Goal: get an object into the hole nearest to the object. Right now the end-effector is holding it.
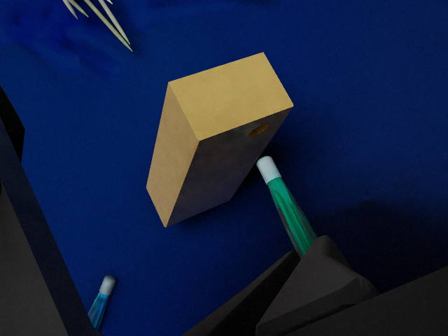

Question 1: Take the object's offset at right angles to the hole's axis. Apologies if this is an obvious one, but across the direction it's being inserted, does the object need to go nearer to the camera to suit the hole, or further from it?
nearer
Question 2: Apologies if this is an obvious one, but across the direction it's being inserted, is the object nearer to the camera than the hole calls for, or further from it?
further
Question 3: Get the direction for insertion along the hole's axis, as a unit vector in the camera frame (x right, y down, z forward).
[-0.44, -0.86, 0.26]
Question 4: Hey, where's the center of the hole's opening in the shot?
[258, 130]
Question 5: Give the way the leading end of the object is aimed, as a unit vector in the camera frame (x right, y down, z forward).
[-0.42, -0.86, 0.29]
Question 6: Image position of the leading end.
[262, 158]
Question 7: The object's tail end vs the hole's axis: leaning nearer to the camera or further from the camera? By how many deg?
nearer, 1.9°
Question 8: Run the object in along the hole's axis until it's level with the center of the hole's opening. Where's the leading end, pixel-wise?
[254, 142]
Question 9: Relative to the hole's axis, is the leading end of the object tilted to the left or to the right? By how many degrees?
right, 1.1°
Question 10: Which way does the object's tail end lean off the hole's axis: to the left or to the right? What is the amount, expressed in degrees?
left, 1.1°
